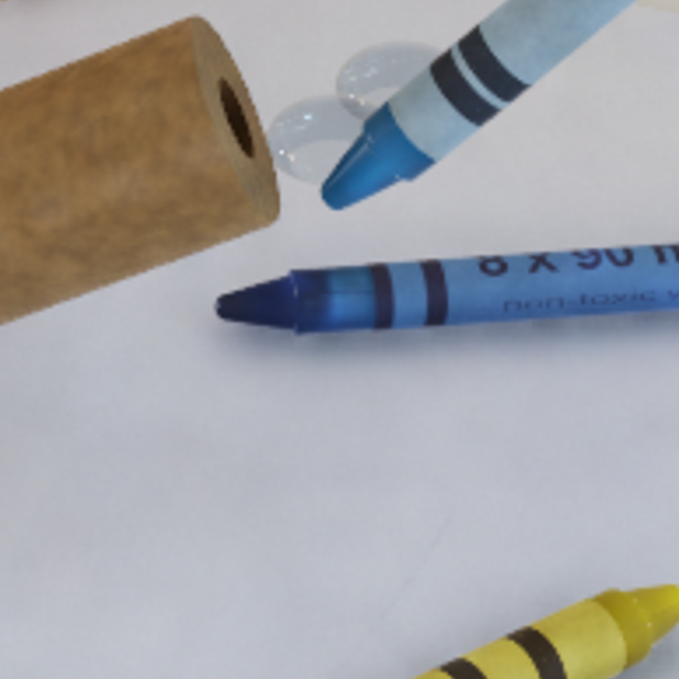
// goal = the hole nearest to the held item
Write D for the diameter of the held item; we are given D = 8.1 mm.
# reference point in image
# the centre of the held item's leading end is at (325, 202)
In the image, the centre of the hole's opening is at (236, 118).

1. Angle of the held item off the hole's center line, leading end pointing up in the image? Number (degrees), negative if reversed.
-18
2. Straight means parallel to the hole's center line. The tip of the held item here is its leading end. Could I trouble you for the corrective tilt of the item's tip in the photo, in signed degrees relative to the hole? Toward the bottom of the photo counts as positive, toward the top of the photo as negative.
-18°
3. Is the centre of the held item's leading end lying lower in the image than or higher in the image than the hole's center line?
Lower
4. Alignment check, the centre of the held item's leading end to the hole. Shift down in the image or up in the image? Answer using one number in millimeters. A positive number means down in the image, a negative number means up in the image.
-11.1
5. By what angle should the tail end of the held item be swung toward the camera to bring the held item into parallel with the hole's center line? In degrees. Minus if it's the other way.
-11
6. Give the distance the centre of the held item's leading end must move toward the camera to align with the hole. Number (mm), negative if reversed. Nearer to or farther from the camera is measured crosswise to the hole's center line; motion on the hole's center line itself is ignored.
3.4
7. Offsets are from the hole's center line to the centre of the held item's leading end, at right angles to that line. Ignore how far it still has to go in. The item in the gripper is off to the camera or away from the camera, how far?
Away from the camera, 3.4 mm.
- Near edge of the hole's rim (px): (227, 120)
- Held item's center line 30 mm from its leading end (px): (547, 19)
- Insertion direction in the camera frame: [-0.90, 0.36, 0.24]
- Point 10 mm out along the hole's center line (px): (328, 83)
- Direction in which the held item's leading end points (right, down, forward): [-0.69, 0.63, 0.36]
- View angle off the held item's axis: 69°
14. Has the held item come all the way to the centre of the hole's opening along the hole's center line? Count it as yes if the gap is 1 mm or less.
No
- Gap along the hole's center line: 4.8 mm
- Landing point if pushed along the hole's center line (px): (282, 219)
